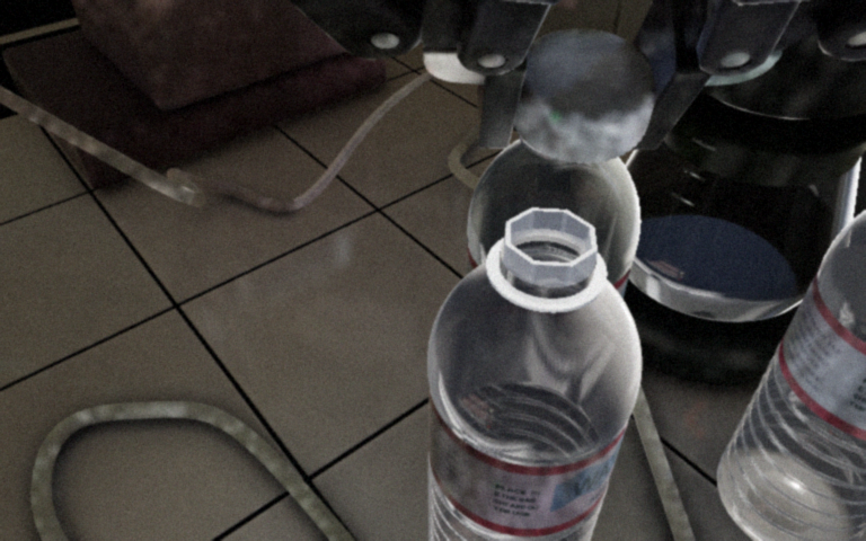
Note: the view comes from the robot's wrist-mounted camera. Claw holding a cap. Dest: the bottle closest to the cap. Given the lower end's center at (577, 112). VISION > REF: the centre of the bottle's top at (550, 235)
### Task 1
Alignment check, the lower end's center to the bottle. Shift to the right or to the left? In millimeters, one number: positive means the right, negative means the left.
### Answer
-1.7
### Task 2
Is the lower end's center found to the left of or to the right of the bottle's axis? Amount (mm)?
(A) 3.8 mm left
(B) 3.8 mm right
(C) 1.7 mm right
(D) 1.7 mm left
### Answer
C
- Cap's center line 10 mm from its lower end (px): (585, 76)
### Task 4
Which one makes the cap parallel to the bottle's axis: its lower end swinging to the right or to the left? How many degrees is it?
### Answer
3.1° right
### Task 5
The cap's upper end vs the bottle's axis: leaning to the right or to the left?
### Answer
Right
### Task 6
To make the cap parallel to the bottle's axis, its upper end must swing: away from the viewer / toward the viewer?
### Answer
Away
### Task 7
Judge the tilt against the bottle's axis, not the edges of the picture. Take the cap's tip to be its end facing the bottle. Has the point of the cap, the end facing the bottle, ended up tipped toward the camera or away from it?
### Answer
Away from it
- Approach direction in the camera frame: [0.00, 0.74, 0.68]
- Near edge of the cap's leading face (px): (568, 163)
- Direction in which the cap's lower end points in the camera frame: [0.00, 0.54, 0.84]
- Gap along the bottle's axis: 36.5 mm
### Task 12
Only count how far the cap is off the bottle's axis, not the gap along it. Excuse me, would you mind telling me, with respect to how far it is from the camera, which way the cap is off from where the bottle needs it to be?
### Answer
Too near the camera
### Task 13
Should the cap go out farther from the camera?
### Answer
Yes
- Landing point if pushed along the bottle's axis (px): (556, 241)
